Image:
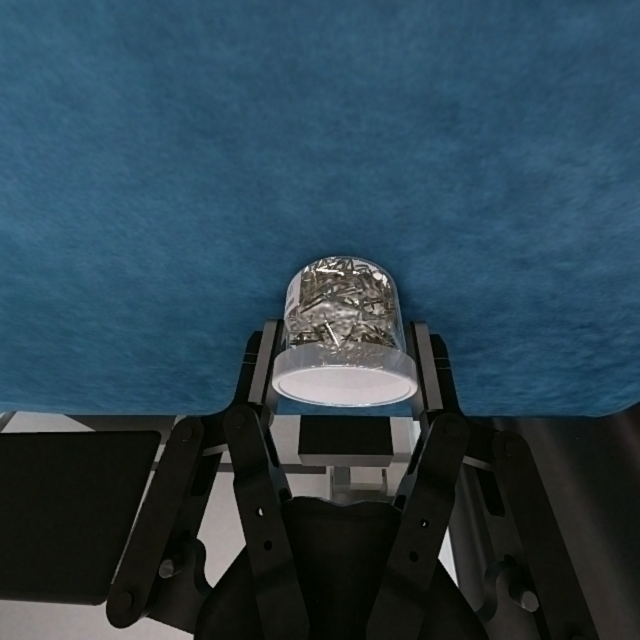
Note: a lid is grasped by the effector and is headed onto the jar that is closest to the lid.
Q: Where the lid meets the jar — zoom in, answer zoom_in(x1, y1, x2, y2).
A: zoom_in(270, 290, 490, 510)
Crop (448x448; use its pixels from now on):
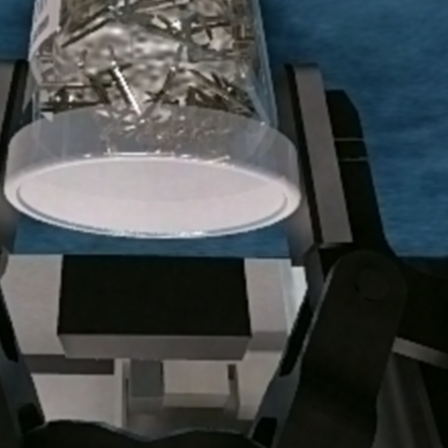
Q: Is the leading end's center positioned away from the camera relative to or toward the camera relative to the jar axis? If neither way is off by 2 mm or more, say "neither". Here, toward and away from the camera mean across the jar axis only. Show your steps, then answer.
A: Leading end at (150, 161), jar at (147, 131)
Gap along the axis ≈ 8.8 mm
Pushed straight on, it lands at (149, 124)
Its miss has a component of 6.8 px toward the camera
Scale that way ≈ 2.52 px/mm
Offset = 6.8 / 2.52 = 2.7 mm
=> Toward
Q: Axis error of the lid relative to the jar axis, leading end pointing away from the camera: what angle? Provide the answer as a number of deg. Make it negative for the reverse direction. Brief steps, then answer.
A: If it were straight, the lid would be seen about 61° from end-on
It's seen about 71° from end-on
Its rear end leans 71 - 61 = 10° away from the camera, so its leading end points toward the camera
=> -10
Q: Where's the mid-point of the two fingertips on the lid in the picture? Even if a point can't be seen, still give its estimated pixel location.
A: (152, 85)
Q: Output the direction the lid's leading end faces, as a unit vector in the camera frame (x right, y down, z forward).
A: [0.05, -0.88, 0.47]
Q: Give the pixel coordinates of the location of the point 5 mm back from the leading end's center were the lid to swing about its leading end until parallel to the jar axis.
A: (150, 183)
